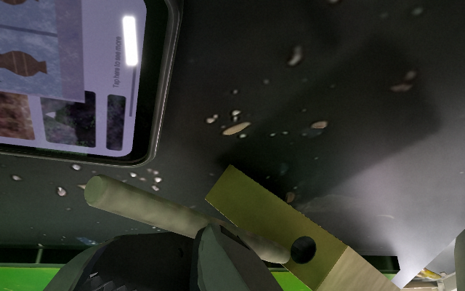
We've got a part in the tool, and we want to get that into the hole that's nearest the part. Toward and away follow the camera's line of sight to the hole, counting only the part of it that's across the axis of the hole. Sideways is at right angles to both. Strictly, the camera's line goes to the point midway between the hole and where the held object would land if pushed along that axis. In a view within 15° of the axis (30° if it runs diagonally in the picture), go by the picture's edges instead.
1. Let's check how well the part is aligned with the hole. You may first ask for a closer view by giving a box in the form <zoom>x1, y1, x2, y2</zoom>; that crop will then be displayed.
<zoom>220, 171, 340, 291</zoom>
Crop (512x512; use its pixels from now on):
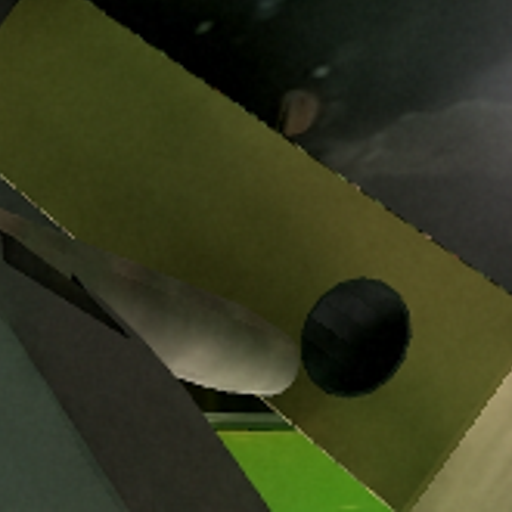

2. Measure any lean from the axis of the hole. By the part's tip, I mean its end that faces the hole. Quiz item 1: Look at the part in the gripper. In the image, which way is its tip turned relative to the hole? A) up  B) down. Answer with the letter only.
A

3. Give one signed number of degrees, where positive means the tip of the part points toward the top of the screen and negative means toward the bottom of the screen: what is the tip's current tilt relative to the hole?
7

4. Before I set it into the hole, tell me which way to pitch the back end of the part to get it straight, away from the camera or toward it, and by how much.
Away from the camera by 6°
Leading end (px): (284, 367)
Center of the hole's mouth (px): (354, 336)
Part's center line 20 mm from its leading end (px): (128, 312)
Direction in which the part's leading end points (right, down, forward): [0.57, 0.35, 0.75]
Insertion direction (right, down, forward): [0.57, 0.48, 0.67]
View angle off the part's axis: 30°
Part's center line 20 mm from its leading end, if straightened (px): (125, 263)
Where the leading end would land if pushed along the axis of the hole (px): (324, 392)
